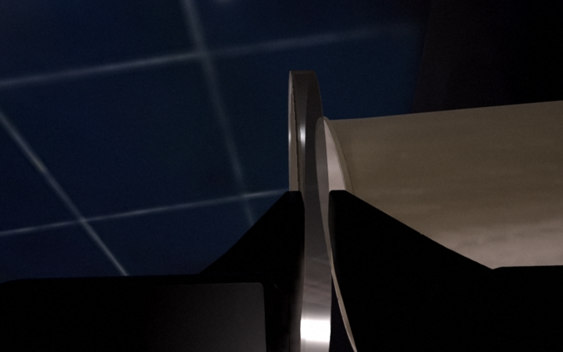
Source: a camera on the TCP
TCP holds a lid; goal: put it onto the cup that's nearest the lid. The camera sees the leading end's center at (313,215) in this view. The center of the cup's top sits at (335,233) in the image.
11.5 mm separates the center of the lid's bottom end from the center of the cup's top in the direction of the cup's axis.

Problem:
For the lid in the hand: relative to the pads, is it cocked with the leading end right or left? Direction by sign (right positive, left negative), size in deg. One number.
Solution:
90
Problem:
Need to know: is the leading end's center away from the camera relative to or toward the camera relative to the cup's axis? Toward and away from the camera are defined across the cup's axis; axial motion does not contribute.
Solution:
toward
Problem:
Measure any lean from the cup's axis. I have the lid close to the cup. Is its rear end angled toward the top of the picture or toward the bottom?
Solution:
Top
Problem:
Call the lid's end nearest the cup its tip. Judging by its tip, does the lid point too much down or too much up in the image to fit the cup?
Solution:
down
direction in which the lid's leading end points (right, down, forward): [1.00, -0.03, 0.00]
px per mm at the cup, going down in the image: 2.1
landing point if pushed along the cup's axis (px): (341,211)
